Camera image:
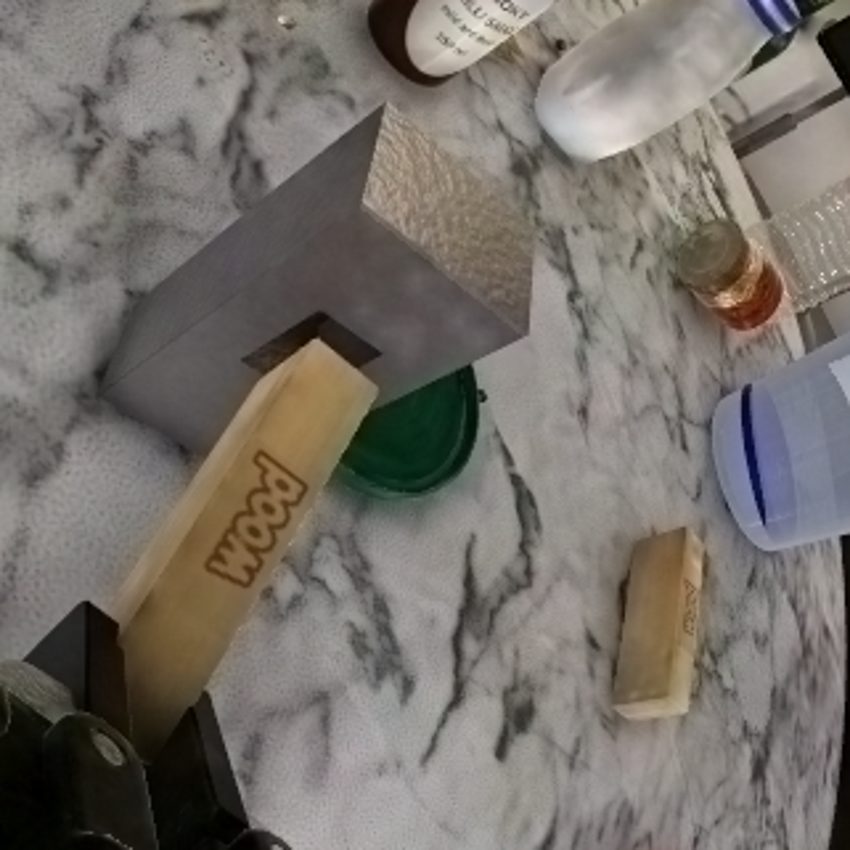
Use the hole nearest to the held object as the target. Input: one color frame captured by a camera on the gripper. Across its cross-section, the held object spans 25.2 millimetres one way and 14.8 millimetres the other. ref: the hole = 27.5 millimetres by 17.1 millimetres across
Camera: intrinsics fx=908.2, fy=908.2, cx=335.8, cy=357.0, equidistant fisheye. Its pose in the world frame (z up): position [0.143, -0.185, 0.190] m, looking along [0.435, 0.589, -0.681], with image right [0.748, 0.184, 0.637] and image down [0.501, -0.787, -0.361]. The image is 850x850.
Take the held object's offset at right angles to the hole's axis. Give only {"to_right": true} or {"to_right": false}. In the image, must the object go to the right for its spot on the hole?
{"to_right": false}
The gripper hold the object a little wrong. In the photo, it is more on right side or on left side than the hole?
Right side
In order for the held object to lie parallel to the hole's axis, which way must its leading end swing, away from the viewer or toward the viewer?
away
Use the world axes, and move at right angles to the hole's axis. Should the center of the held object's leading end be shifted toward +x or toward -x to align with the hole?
+x
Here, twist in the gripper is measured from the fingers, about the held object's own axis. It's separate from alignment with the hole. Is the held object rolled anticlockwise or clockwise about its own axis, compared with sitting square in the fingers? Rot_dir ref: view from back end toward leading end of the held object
anticlockwise
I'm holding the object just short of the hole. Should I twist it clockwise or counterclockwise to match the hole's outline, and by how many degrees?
Clockwise, 9 degrees.
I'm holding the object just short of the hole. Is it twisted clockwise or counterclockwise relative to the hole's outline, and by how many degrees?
Counterclockwise, 9 degrees.
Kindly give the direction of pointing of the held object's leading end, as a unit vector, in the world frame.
[0.21, 0.96, 0.19]
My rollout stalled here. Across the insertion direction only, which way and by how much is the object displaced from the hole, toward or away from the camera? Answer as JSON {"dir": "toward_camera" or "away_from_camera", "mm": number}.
{"dir": "toward_camera", "mm": 15}
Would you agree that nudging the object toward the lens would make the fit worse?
Yes
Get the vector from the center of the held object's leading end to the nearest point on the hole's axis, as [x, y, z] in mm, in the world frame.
[5.4, 0.0, -14.2]
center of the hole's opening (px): (309, 357)
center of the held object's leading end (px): (317, 383)
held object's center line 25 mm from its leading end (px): (250, 490)
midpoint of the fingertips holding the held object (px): (105, 689)
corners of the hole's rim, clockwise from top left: (239, 360), (320, 309), (384, 354), (300, 398)
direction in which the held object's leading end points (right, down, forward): [0.45, -0.72, 0.53]
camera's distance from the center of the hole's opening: 18.9 cm
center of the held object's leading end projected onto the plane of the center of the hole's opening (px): (333, 317)
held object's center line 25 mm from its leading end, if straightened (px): (288, 501)
